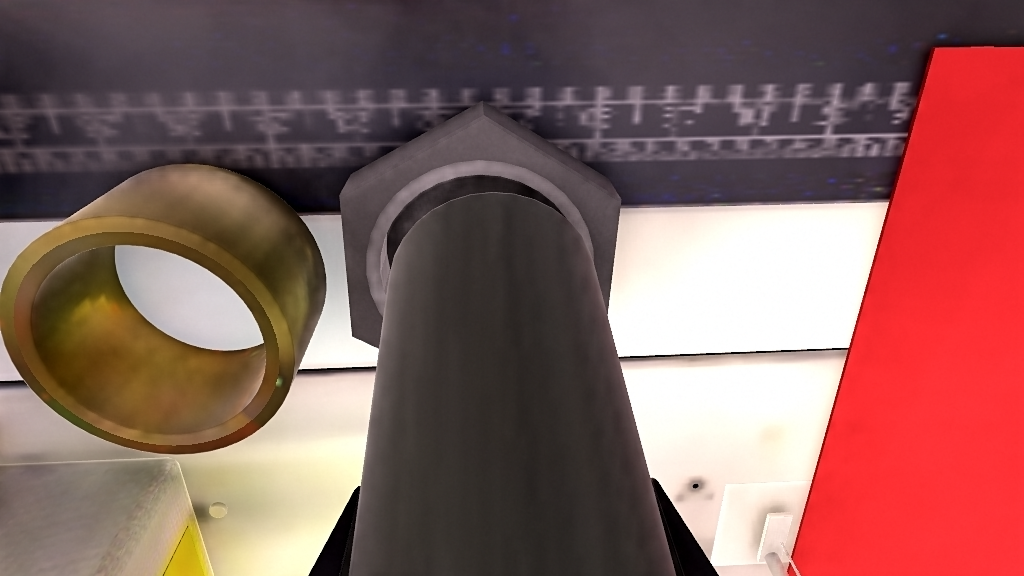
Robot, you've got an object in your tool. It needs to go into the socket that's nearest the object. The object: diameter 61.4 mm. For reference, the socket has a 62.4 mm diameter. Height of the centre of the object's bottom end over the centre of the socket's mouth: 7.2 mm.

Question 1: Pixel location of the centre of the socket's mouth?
(481, 271)
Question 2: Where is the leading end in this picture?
(492, 283)
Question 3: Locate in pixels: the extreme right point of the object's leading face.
(592, 278)
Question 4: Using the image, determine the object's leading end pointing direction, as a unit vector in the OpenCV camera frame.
[-0.06, -0.53, 0.85]
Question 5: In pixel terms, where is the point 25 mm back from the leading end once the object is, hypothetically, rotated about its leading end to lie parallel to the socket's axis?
(495, 325)
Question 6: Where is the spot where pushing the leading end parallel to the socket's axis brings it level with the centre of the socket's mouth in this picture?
(492, 273)
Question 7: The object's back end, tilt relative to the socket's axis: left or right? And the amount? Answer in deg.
0°
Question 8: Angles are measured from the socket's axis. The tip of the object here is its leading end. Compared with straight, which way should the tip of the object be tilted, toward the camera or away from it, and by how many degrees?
Away from the camera, 5°
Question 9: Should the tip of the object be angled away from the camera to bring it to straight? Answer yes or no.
yes
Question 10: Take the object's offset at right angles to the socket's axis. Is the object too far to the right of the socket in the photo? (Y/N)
Y
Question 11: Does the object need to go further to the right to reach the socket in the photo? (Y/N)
N
